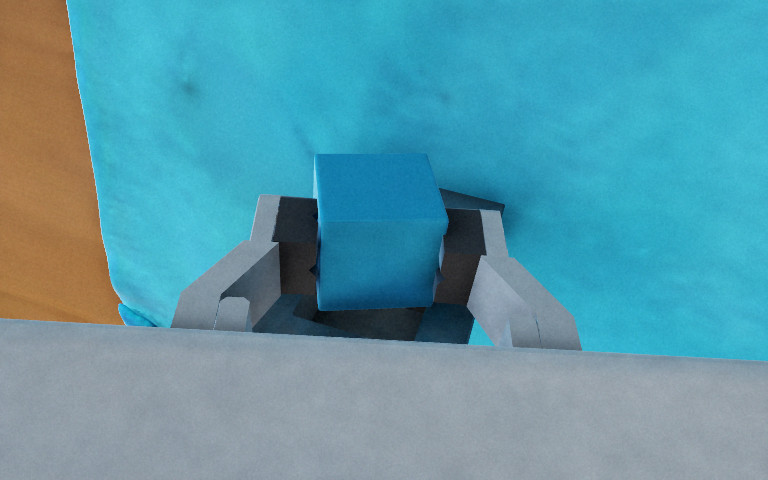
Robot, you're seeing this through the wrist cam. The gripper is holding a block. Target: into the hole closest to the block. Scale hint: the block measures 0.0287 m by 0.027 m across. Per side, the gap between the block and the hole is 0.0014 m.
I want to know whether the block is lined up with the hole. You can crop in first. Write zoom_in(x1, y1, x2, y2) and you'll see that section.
zoom_in(200, 150, 510, 460)
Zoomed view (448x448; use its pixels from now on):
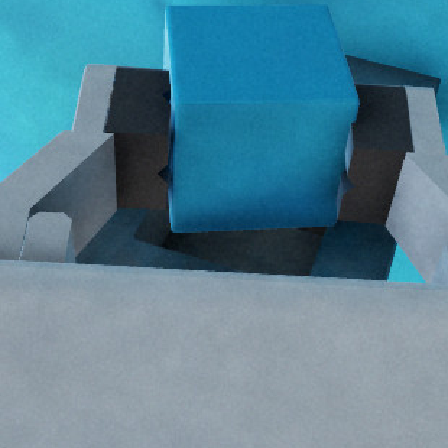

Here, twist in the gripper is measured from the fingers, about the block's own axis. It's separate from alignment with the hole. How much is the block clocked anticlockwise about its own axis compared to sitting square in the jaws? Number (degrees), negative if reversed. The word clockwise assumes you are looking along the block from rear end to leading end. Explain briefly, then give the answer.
Across its leading end, its midline runs from (166,179) to (322,174)
Square in the fingers, that would run from (166,171) to (323,181)
So it's rolled about 8° anticlockwise
Final answer: 8

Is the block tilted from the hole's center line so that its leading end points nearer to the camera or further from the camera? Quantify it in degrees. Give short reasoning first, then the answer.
Leading end at (245,176)
20 mm back along its center line: (254,91)
If it were straight, that would be at (254,90)
The difference has a component of 1.0 px nearer to the camera
At about 3.65 px/mm, that's 1.0 / 3.65 = 0.3 mm
Its rear end leans asin(0.3 / 20) = 1° that way, so its leading end points further from the camera
Final answer: Further, 1°

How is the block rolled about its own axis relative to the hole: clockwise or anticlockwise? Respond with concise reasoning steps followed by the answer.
Across its leading end, its midline runs from (166,179) to (322,174)
Matched to the hole, that would run from (171,156) to (321,197)
So it's rolled about 25° anticlockwise
Final answer: Anticlockwise

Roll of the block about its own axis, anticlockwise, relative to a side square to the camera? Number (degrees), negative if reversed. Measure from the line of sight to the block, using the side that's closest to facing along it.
11

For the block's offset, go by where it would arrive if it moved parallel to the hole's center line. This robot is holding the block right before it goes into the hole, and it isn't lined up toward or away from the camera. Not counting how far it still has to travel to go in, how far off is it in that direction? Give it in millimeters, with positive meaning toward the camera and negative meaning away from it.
-1.9 mm

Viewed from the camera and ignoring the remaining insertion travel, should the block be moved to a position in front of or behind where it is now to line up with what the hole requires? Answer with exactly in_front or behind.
in_front

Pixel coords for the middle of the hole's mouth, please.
(243,206)

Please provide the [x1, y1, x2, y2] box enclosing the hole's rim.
[131, 135, 344, 289]

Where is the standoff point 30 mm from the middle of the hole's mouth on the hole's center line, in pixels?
(257,77)

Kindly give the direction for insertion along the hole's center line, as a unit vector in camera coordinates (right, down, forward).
[-0.09, 0.76, 0.64]

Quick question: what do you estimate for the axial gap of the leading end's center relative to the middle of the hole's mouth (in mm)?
5.7 mm

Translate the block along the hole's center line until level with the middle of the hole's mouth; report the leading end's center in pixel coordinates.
(243,199)
